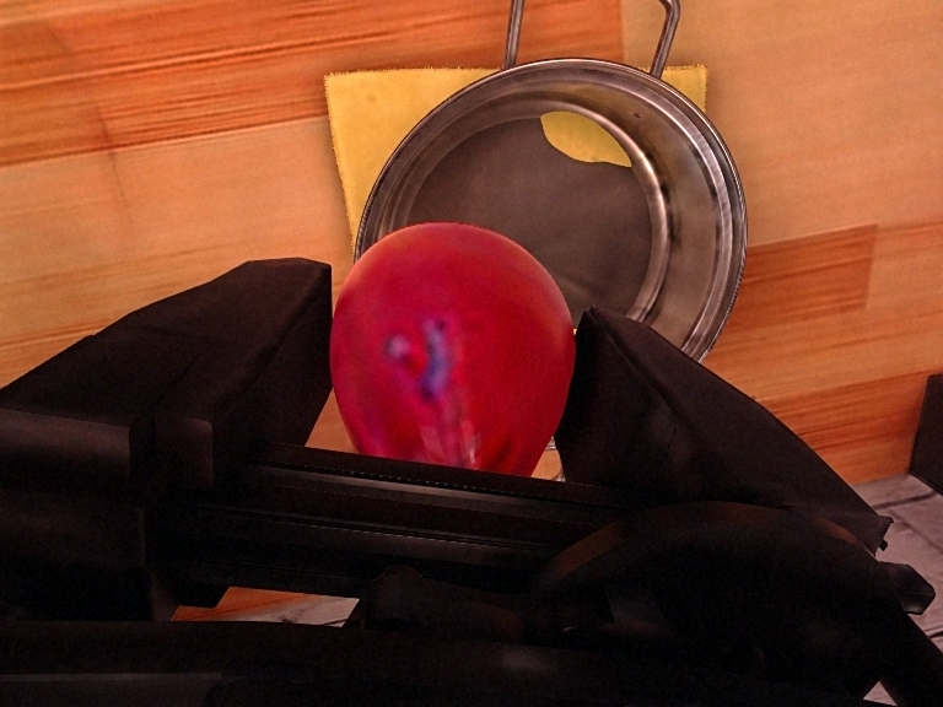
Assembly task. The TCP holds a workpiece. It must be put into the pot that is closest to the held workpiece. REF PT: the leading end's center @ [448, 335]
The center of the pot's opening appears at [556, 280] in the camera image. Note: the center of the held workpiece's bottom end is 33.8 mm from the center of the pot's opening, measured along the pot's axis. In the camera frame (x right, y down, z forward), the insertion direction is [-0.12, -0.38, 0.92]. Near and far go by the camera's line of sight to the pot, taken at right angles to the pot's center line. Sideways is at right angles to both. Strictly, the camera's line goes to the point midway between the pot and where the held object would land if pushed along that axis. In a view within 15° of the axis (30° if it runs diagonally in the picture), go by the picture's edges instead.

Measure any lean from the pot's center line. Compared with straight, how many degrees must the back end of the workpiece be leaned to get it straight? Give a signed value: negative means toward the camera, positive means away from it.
+2°
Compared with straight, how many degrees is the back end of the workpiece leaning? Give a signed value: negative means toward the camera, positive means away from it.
-2°
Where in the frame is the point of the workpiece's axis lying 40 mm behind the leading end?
[454, 453]
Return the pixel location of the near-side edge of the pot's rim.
[452, 95]
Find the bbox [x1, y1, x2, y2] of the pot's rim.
[359, 66, 739, 446]
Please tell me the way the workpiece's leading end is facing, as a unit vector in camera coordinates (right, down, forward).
[-0.06, -0.38, 0.92]
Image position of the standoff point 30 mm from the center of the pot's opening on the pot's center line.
[596, 319]
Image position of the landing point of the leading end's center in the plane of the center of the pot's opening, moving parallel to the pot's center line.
[437, 287]
